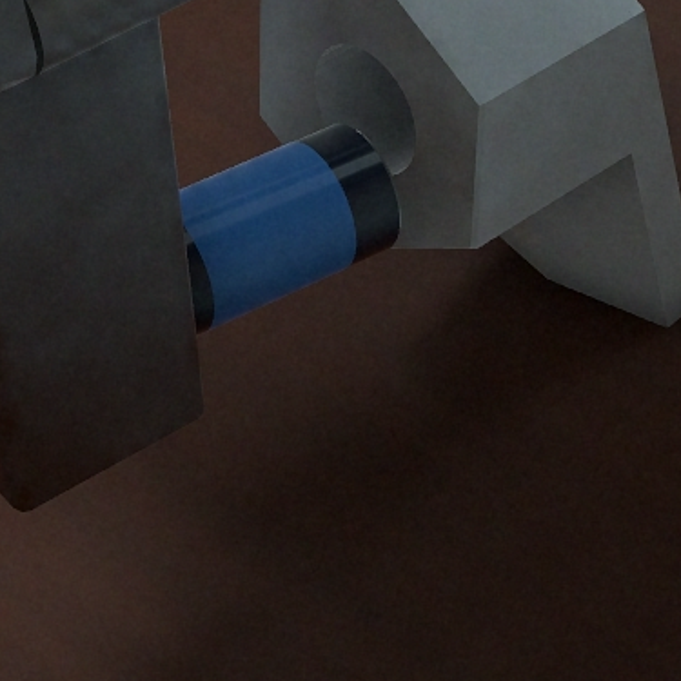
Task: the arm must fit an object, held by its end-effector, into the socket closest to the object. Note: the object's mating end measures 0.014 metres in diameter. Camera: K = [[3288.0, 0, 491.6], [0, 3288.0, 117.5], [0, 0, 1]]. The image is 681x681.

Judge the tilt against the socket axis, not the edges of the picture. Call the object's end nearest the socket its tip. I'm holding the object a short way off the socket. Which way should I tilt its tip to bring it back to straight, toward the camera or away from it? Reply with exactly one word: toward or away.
away
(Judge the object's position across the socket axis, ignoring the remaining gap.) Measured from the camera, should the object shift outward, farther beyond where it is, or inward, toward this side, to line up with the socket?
Outward
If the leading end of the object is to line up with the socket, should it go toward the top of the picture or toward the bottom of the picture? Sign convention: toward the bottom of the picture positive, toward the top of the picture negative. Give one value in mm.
-7
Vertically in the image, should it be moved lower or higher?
Higher
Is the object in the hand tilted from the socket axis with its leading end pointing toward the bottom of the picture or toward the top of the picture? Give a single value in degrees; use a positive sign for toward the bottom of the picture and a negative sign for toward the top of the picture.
6
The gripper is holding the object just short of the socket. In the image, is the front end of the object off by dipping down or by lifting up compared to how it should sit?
down
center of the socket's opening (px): [364, 110]
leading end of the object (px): [376, 180]
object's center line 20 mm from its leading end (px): [213, 251]
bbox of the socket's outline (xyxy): [315, 44, 415, 175]
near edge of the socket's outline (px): [401, 88]
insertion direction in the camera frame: [0.69, -0.40, 0.60]
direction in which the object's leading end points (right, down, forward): [0.80, -0.35, 0.48]
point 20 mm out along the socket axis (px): [226, 188]
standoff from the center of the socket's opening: 8 mm
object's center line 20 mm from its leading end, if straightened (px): [234, 263]
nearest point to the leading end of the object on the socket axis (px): [311, 140]
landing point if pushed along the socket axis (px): [430, 148]
